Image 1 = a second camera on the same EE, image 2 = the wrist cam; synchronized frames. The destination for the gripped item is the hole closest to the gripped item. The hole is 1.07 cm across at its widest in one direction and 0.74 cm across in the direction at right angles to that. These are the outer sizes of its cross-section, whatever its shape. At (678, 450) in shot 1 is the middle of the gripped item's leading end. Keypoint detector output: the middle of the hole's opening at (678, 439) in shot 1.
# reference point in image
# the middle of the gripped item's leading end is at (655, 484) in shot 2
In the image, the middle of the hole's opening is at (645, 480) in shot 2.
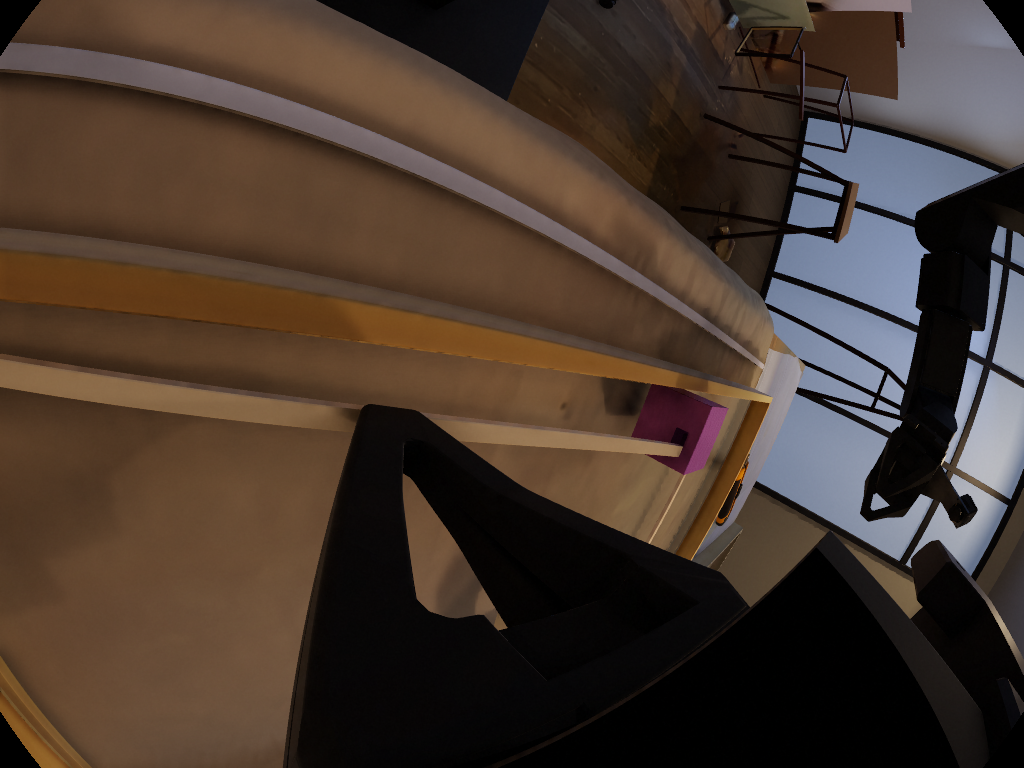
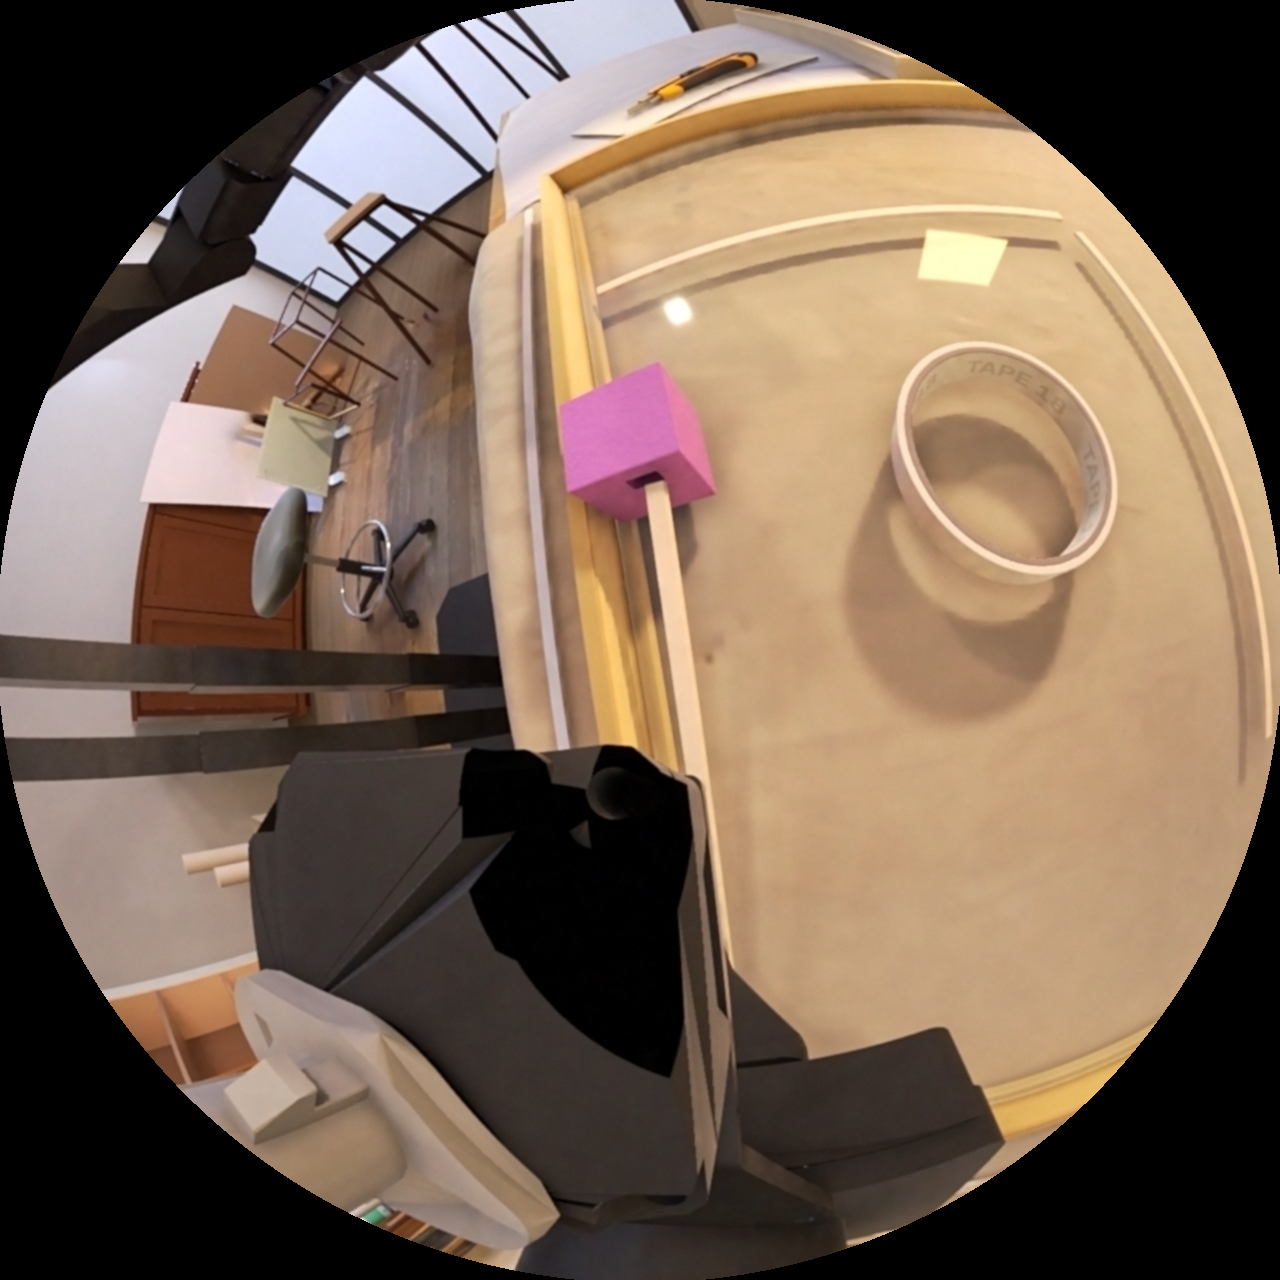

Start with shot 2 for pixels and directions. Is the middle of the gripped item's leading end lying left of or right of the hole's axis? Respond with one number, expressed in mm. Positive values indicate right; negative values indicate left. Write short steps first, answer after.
Leading end at (655, 484), hole at (645, 480)
Gap along the axis ≈ 4.2 mm
Pushed straight in, it lands at (653, 471)
Its miss has a component of 9.4 px right
Scale that way ≈ 3.33 px/mm
Offset = 9.4 / 3.33 = 2.8 mm
So: 2.8

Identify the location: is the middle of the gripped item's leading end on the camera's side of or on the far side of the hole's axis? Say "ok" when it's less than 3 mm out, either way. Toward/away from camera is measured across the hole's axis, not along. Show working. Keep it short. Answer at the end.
Shot 2: leading end at (655, 484), hole at (645, 480)
Shot 1: leading end at (678, 450), hole at (678, 439)
Let g be the gap along the axis, d the offset away from shot 2's camera, and s the offset to the right in shot 2
s ≈ 2.8 mm
In shot 2 it looks 1.6 mm out along the axis: 0.89 g + 0.46 d - 0.01 s = 1.6
In shot 1 it looks 5.5 mm across the axis (down is positive): -0.77 d + 0.64 s = 5.5
Solving: g = 4.3 mm, d = -4.8 mm
So: camera's side

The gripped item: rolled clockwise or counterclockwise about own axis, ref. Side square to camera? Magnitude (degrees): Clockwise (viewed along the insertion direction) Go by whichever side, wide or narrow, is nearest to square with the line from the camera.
counterclockwise, 20°

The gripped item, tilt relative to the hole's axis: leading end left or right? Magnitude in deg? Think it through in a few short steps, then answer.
Leading end at (655, 484)
50 mm back along its center line: (685, 653)
If it were straight, that would be at (684, 653)
The difference has a component of 1.5 px right
At about 3.65 px/mm, that's 1.5 / 3.65 = 0.4 mm
Its rear end leans asin(0.4 / 50) = 0° that way
So: 0°

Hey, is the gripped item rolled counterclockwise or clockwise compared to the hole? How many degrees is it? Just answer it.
counterclockwise, 1°

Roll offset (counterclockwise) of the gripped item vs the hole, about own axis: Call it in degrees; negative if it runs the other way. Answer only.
1

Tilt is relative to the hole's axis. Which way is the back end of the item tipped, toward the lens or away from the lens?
Away from the lens

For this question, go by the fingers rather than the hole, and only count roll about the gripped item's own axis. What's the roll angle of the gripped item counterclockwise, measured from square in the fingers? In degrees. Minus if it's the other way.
16
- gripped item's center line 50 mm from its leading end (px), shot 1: (624, 448)
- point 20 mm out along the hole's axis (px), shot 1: (663, 441)
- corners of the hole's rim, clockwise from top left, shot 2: (624, 481), (656, 470), (666, 479), (635, 489)
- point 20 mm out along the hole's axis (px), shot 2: (655, 540)
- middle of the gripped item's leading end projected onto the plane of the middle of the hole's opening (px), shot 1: (681, 450)
